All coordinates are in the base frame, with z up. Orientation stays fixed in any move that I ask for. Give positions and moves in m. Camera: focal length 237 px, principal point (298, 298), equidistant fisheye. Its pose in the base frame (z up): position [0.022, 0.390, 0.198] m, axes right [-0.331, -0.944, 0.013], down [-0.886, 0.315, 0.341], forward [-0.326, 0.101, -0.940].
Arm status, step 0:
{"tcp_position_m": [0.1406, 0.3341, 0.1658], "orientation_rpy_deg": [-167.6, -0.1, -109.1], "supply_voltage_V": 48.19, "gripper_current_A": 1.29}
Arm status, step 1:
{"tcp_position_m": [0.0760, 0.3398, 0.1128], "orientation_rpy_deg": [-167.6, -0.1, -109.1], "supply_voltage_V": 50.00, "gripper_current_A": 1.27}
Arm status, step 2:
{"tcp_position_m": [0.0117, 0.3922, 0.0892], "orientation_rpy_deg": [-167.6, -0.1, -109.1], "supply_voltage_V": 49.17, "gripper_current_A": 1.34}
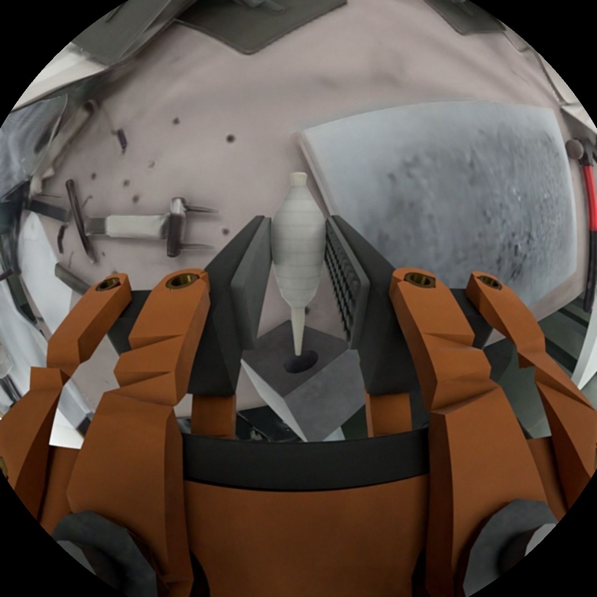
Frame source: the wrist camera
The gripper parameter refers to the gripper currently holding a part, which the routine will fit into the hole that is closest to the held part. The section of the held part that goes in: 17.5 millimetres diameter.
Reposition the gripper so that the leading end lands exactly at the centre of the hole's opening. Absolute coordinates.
[0.0073, 0.3921, 0.0900]
